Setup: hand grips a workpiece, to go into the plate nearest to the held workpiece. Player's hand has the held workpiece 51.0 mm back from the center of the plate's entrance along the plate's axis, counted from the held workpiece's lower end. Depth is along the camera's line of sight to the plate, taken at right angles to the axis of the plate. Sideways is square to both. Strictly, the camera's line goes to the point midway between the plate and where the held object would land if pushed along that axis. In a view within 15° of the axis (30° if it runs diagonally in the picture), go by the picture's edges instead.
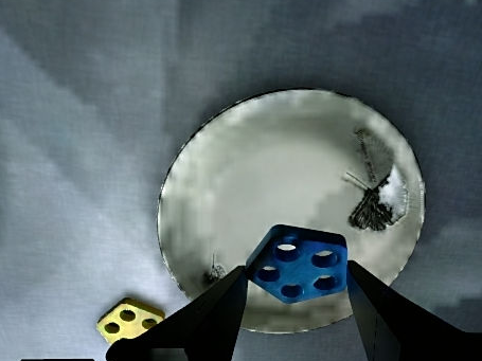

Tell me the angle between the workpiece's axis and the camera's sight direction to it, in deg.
48.8

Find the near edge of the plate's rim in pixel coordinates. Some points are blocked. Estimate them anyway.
[244, 104]

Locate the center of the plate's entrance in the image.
[294, 232]

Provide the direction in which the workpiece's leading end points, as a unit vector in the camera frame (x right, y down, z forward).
[0.06, -0.69, 0.72]

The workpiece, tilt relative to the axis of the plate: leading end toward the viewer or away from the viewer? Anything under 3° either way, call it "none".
Toward

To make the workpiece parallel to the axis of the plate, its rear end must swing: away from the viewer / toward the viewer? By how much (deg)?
13.2° toward

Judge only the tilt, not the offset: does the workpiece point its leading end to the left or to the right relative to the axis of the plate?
Right

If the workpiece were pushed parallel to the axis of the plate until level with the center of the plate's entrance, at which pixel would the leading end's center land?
[282, 219]

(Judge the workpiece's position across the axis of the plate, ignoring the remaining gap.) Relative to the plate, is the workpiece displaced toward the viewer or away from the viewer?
Toward the viewer

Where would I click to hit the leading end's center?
[298, 260]

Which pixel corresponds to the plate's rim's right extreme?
[420, 183]
